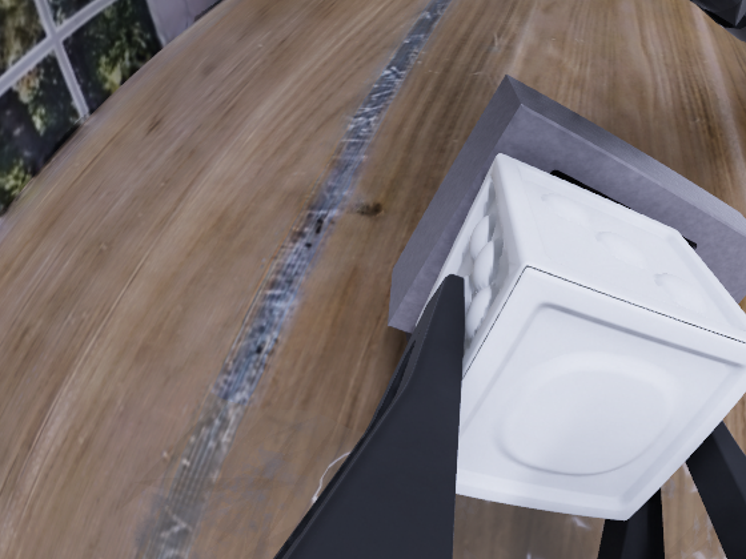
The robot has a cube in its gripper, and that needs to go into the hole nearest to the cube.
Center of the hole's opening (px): x=578, y=282
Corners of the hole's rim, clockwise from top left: x=553, y=167, x=698, y=245, x=596, y=366, x=453, y=317
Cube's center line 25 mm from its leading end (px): x=563, y=337
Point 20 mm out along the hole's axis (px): x=596, y=327
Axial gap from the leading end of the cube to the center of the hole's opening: 9.8 mm
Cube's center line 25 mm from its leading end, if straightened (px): x=566, y=344
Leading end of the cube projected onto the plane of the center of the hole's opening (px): x=539, y=258

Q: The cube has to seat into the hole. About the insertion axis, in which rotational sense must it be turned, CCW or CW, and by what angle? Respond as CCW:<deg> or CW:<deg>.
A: CW:5

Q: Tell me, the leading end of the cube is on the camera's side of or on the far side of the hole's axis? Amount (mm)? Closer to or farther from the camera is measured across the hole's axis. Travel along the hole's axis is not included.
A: 13.1 mm to the camera's side

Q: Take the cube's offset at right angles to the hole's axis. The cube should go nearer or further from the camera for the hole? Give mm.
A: Further, 13.1 mm.

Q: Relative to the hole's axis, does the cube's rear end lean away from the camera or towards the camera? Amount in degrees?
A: 6° towards
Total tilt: 6°
